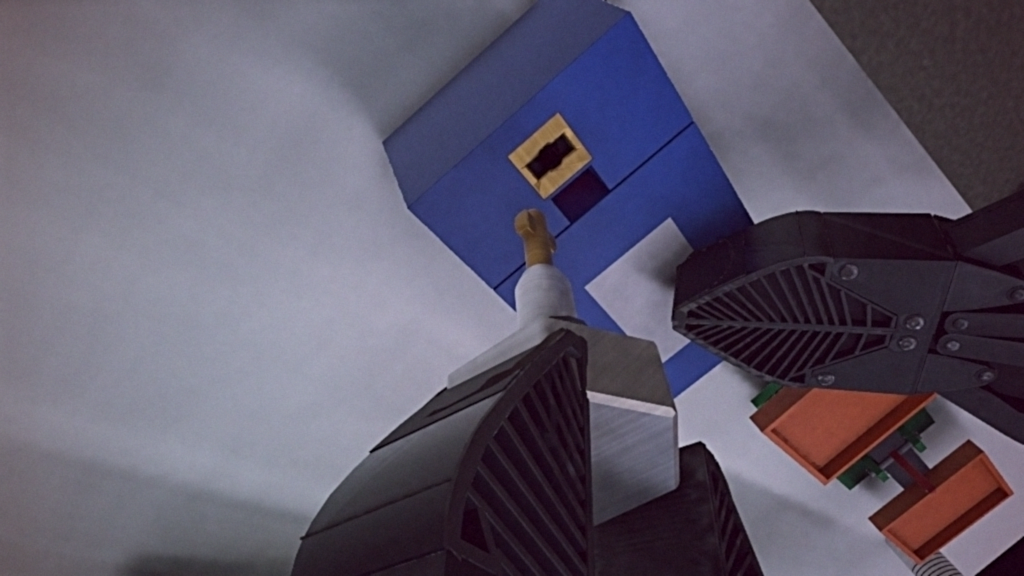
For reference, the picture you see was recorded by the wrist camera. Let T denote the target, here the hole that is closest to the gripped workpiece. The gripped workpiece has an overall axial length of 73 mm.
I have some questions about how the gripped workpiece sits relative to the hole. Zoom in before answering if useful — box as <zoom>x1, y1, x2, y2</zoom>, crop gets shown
<zoom>400, 80, 690, 370</zoom>
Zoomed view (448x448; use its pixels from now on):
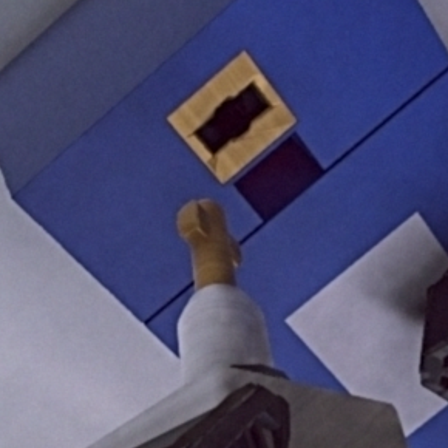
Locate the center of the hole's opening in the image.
(233, 120)
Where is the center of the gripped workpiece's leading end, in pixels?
(205, 206)
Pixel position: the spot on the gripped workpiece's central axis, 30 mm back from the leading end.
(222, 331)
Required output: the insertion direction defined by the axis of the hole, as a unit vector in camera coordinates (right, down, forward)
[-0.29, -0.52, 0.81]
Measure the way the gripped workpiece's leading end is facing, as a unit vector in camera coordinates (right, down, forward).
[-0.05, -0.65, 0.76]
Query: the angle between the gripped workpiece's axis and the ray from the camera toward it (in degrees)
35 degrees
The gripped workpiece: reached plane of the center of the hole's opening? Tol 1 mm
No
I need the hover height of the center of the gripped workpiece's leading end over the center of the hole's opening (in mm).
22.7 mm
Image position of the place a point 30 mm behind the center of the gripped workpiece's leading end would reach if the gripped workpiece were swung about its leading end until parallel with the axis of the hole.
(275, 301)
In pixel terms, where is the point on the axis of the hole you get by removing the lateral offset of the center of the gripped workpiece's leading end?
(281, 171)
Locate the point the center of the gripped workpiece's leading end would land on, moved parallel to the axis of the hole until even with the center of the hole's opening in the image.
(164, 151)
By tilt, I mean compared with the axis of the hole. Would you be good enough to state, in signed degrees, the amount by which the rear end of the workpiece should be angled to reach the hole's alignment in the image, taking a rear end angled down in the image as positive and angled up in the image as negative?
-8°
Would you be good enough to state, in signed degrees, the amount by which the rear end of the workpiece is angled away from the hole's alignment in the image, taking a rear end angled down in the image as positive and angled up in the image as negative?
+8°
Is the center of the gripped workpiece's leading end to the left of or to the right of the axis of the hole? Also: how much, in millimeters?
Left, 12.8 mm
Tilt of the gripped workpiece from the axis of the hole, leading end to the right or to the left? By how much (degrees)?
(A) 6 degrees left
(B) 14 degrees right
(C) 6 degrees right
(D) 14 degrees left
B
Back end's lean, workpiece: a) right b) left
b
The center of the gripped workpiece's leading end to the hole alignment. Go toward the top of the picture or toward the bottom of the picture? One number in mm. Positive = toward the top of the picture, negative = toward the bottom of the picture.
4.4
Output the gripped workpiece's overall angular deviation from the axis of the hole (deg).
16 degrees
